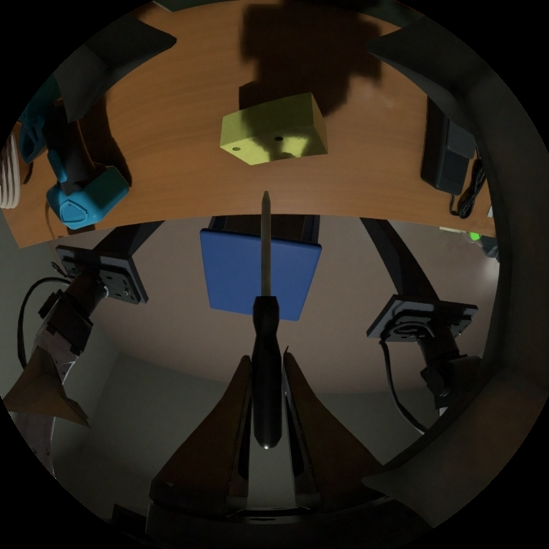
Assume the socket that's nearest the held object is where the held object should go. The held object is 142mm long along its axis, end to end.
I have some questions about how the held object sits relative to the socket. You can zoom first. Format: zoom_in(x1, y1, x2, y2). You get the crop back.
zoom_in(170, 90, 340, 260)
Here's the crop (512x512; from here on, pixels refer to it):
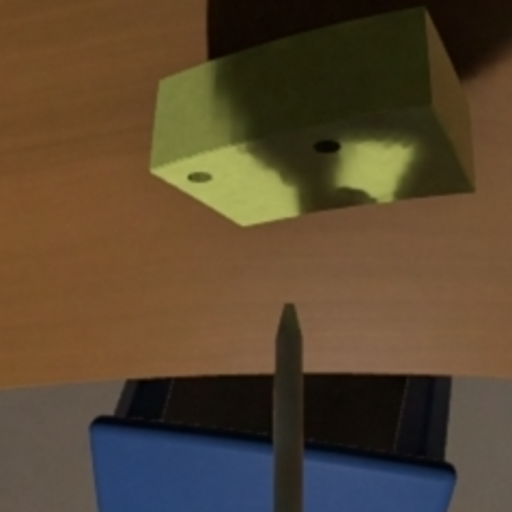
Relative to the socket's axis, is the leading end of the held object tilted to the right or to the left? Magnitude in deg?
Left, 1°
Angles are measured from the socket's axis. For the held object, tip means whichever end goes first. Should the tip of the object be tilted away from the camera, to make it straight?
No
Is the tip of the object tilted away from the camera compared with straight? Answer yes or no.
yes
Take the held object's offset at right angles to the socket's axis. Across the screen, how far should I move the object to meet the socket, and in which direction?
6.7 mm to the right
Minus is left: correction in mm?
6.7 mm
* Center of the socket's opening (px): (327, 146)
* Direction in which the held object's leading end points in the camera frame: [-0.01, -0.99, 0.11]
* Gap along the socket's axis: 33.5 mm
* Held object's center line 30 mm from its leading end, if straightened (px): (287, 468)
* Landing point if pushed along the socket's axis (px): (292, 147)
